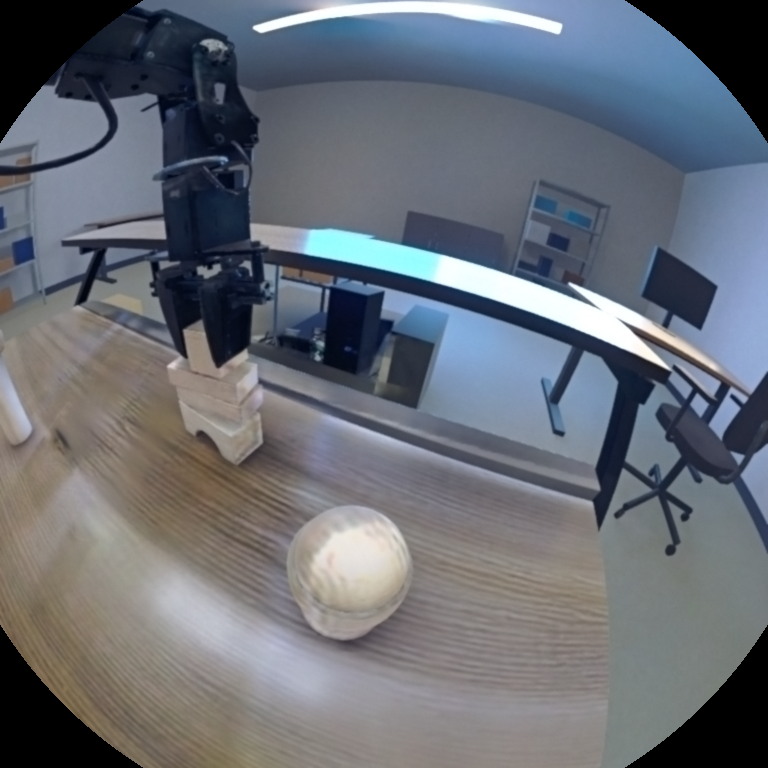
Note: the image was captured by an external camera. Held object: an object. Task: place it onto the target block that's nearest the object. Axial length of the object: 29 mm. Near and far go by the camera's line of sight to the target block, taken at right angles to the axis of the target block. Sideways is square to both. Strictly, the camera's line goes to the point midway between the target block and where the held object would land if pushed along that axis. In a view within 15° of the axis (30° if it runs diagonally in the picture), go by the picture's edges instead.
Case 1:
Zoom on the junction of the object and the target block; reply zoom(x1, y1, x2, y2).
zoom(140, 260, 330, 450)
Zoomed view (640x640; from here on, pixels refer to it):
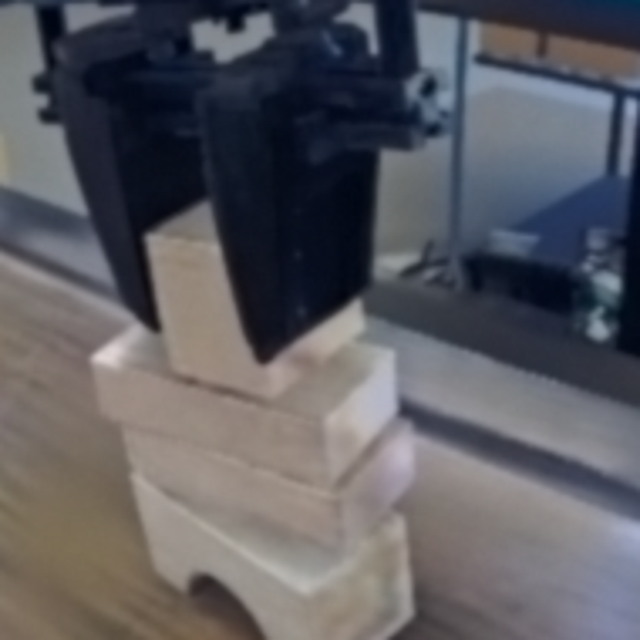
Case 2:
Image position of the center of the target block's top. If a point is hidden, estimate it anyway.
(237, 353)
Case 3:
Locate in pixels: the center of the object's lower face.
(268, 351)
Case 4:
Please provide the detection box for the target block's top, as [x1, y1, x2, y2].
[88, 296, 395, 424]
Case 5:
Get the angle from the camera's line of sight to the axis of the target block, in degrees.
61
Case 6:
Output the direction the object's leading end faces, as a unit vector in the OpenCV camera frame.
[-0.05, 0.84, 0.53]
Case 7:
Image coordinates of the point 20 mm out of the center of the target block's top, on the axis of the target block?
(227, 263)
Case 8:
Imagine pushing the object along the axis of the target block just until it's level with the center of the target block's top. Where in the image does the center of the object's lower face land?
(270, 369)
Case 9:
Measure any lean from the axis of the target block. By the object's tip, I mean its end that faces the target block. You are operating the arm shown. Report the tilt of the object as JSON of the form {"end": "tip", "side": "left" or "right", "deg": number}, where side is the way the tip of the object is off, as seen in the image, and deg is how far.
{"end": "tip", "side": "right", "deg": 6}
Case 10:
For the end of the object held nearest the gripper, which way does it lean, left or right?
left
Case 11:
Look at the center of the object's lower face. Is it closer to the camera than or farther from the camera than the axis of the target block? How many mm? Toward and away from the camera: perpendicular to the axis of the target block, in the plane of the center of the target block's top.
8.3 mm closer
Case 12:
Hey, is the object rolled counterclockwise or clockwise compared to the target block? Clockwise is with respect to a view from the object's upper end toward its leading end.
clockwise
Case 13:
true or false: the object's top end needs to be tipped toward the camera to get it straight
true
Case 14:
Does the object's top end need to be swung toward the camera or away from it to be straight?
The top end needs to be swung toward the camera.
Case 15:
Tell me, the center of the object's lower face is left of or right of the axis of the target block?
right
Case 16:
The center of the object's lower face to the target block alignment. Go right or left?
left
